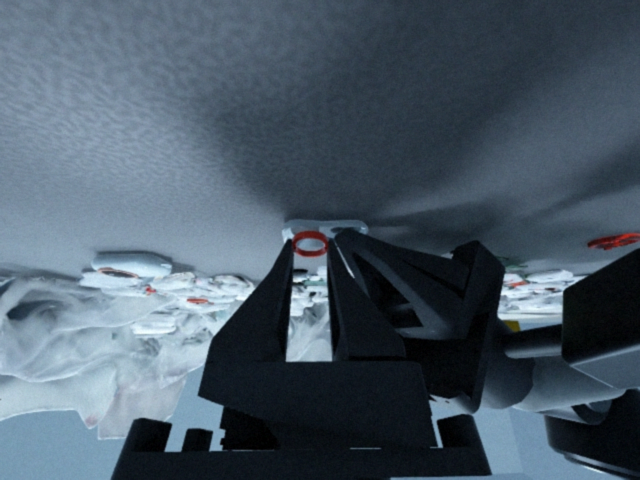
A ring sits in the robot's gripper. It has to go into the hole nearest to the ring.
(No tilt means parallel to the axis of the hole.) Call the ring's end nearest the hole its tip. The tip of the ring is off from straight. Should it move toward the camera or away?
toward
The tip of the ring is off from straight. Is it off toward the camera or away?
away
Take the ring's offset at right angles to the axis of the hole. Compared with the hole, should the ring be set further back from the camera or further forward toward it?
Further back
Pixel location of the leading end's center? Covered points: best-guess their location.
[310, 242]
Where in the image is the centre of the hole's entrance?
[324, 237]
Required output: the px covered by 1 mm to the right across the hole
1.5
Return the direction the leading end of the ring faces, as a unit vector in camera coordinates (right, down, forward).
[-0.01, -0.88, 0.47]
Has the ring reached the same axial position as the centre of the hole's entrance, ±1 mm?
No
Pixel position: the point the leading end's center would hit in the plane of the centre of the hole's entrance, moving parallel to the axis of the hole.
[310, 232]
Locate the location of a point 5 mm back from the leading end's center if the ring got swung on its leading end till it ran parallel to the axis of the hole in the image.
[310, 250]
